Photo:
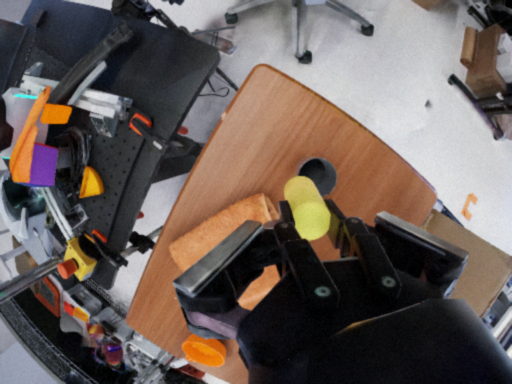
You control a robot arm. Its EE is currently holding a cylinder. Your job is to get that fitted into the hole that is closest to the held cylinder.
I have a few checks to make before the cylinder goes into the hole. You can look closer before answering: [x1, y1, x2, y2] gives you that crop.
[220, 130, 360, 270]
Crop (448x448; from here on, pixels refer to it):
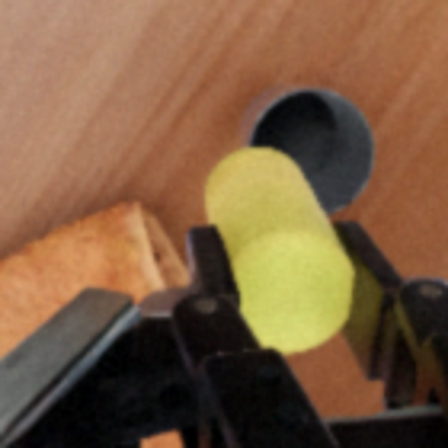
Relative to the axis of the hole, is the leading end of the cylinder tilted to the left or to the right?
left
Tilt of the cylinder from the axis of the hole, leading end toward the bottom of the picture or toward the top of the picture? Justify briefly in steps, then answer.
Leading end at [255, 195]
50 mm back along its center line: [283, 276]
If it were straight, that would be at [272, 238]
The difference has a component of 39.2 px toward the bottom of the picture
At about 4.34 px/mm, that's 39.2 / 4.34 = 9.0 mm
Its rear end leans asin(9.0 / 50) = 10° that way, so its leading end points toward the top of the picture
Answer: up
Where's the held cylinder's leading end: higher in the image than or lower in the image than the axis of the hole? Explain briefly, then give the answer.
Leading end at [255, 195], hole at [311, 153]
Gap along the axis ≈ 34.4 mm
Pushed straight in, it lands at [247, 176]
Its miss has a component of 24.1 px toward the bottom of the picture
Scale that way ≈ 2.97 px/mm
Offset = 24.1 / 2.97 = 8.1 mm
Answer: lower
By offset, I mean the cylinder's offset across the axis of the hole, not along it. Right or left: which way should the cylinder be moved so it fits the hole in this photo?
right
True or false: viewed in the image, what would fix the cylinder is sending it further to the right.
True
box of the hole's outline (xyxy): [250, 91, 371, 214]
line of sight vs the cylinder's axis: 23°
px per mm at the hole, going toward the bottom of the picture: 3.0
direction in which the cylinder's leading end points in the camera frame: [0.05, -0.37, 0.93]
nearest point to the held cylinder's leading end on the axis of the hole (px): [329, 169]
